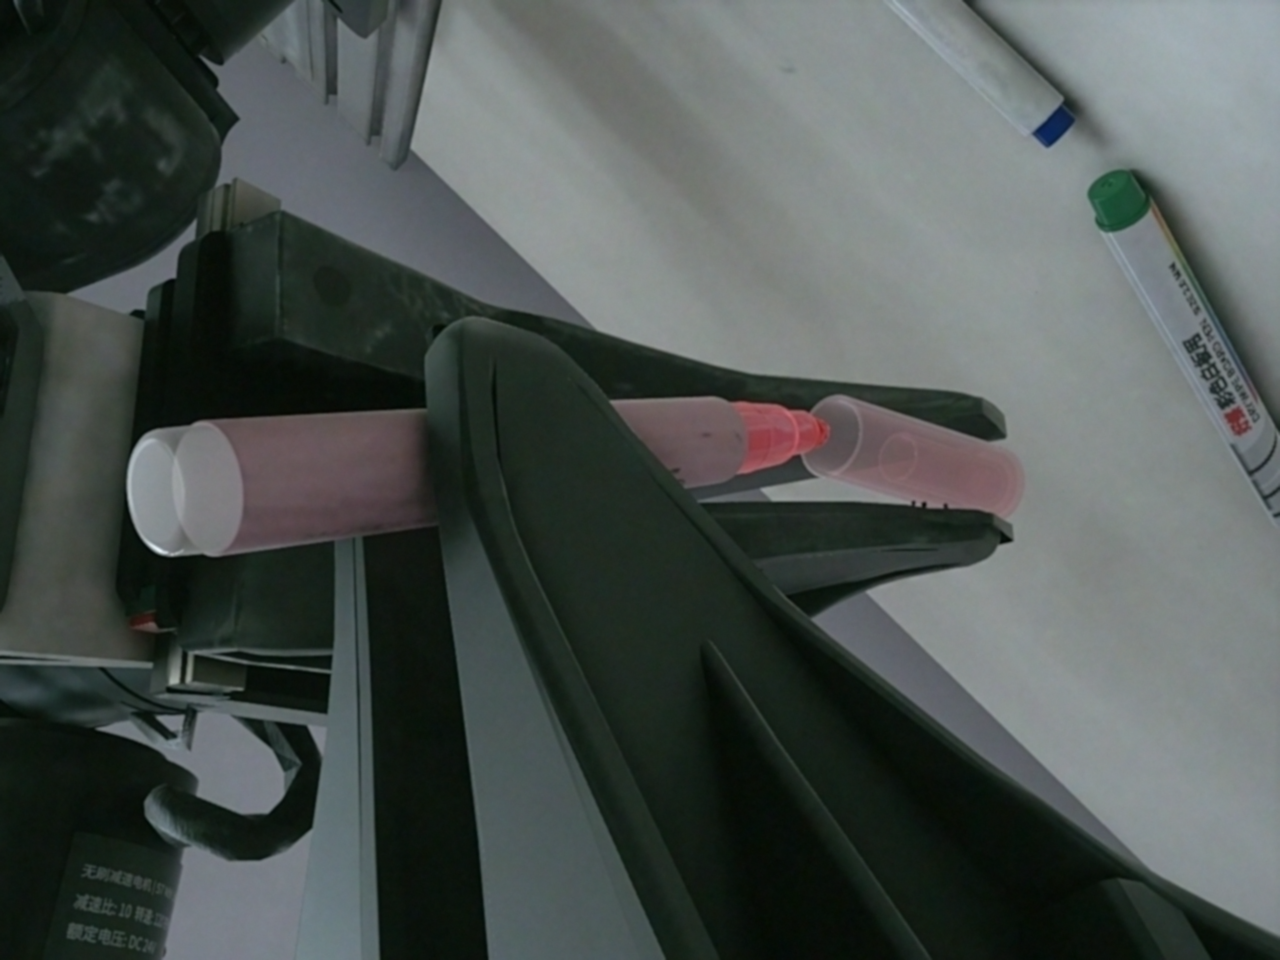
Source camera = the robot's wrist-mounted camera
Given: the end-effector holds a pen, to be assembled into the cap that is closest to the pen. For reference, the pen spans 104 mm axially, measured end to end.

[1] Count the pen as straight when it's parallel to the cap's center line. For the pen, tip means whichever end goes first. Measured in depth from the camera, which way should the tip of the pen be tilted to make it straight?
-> Toward the camera
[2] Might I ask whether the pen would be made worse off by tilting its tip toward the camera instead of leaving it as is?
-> No
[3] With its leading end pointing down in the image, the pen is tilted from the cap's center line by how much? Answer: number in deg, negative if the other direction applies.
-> -12
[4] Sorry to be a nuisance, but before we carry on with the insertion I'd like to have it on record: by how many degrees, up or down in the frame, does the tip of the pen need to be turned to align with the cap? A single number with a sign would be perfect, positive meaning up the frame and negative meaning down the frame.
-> -12°
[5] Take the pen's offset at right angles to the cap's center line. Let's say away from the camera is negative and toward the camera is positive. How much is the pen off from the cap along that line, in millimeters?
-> +2.2 mm
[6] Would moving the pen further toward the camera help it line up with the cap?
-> No
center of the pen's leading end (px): [825, 431]
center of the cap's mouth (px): [831, 436]
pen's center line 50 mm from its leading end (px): [590, 454]
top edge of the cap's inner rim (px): [842, 401]
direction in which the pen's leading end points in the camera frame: [0.65, -0.08, 0.75]
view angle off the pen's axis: 33°
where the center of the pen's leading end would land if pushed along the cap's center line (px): [842, 437]
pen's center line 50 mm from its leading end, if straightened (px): [550, 345]
